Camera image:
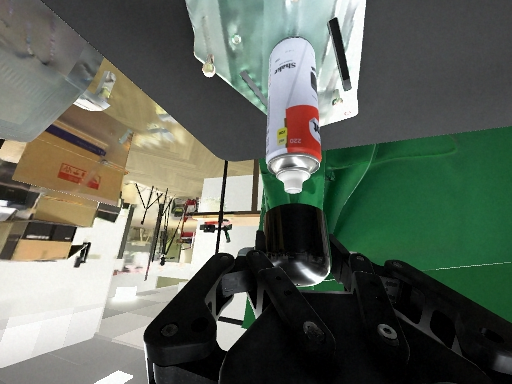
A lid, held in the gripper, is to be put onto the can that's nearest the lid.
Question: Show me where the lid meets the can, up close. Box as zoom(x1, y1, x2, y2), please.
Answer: zoom(220, 150, 360, 290)
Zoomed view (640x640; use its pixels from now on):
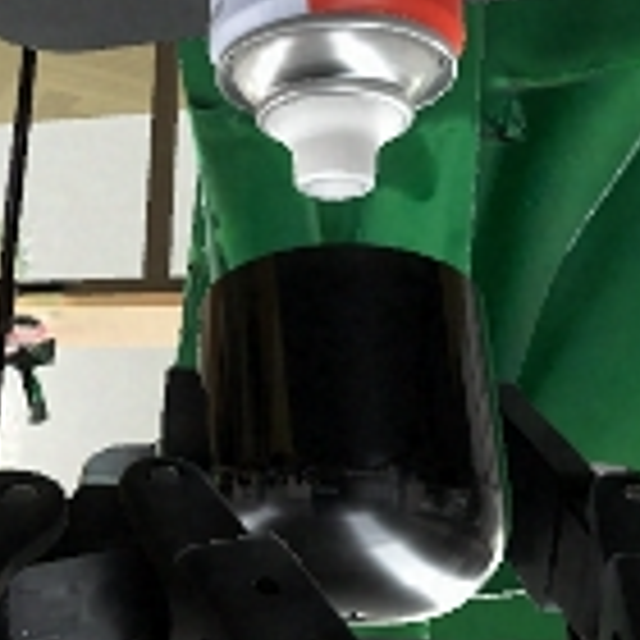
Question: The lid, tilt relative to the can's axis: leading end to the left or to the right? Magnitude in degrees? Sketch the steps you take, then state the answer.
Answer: Leading end at (338, 315)
50 mm back along its center line: (351, 596)
If it were straight, that would be at (342, 598)
The difference has a component of 8.7 px to the right
At about 6.11 px/mm, that's 8.7 / 6.11 = 1.4 mm
Its rear end leans asin(1.4 / 50) = 2° that way, so its leading end points to the left
Answer: 2° left
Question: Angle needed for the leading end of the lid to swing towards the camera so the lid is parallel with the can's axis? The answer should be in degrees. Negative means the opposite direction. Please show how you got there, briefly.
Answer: If it were straight, the lid would be seen about 80° from end-on
It's seen about 63° from end-on
Its rear end leans 80 - 63 = 17° nearer to the camera, so its leading end points further from the camera
Answer: 17
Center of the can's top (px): (334, 189)
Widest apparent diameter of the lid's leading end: 284 px
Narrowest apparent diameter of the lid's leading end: 130 px
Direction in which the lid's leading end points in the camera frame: [0.07, -0.82, 0.57]
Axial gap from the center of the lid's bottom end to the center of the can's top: 25.7 mm
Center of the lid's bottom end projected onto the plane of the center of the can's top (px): (336, 188)
